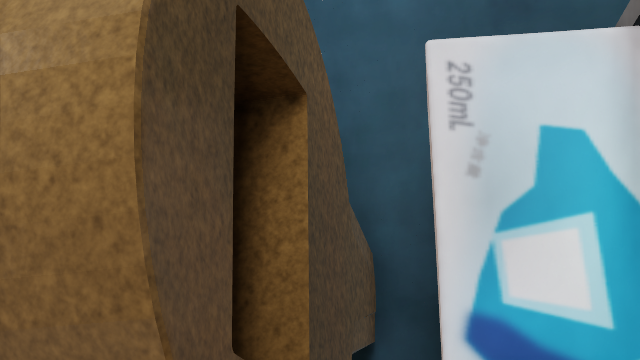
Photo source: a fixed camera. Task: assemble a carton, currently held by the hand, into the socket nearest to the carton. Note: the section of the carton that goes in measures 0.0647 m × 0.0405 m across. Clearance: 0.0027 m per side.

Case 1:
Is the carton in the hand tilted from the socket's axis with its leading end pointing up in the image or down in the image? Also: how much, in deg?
3° up
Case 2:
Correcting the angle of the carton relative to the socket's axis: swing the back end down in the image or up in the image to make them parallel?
up
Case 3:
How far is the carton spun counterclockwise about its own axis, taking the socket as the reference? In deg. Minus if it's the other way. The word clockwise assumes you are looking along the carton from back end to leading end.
7
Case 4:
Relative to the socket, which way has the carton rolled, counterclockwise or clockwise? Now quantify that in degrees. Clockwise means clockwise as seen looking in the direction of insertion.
7° counterclockwise
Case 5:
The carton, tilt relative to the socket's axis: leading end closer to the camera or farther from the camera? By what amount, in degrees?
10° closer
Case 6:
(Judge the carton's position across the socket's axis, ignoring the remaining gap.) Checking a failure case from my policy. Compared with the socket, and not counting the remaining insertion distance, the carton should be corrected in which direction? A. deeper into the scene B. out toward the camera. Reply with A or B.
B
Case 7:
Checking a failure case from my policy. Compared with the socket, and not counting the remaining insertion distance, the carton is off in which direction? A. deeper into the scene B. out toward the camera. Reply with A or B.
A
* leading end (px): (434, 224)
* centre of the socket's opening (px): (274, 203)
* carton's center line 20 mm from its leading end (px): (536, 219)
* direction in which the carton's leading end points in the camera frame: [-0.99, 0.06, 0.09]
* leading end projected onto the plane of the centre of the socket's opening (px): (283, 239)
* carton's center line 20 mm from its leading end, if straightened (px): (536, 214)
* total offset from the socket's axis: 8.2 mm
